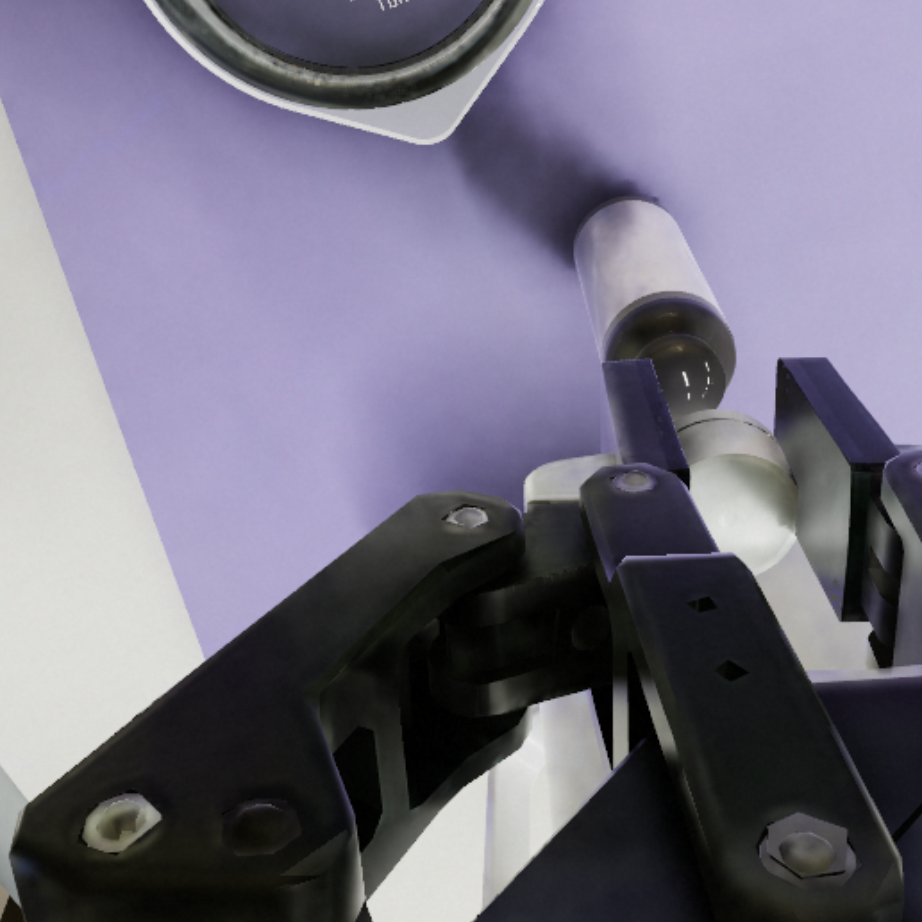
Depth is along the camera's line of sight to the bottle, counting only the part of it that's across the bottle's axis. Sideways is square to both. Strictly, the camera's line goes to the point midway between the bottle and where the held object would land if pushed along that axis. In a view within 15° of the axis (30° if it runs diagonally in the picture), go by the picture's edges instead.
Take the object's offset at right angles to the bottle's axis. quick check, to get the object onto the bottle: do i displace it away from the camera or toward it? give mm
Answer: away from the camera, 1.7 mm

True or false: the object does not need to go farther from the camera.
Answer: False

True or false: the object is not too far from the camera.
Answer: True

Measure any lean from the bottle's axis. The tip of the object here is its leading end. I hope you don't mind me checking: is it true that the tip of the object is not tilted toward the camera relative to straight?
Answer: Yes
